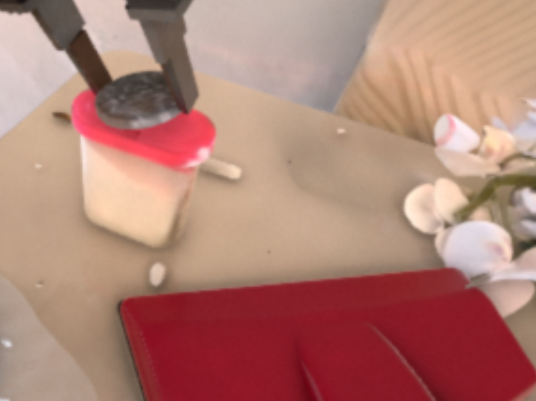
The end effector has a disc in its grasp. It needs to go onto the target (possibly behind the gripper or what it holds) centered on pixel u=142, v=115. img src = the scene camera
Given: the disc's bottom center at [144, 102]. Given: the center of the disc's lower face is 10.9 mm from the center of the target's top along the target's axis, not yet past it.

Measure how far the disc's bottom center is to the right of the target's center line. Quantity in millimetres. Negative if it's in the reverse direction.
0.4
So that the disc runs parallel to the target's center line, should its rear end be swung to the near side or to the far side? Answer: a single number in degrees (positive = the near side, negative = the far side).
8
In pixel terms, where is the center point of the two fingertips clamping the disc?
[143, 94]
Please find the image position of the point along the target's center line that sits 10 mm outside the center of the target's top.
[143, 103]
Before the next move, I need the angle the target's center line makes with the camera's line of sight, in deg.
50 degrees
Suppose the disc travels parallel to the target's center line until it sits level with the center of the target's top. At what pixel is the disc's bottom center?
[143, 115]
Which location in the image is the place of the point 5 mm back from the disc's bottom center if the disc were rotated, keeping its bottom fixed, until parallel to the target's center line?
[144, 96]
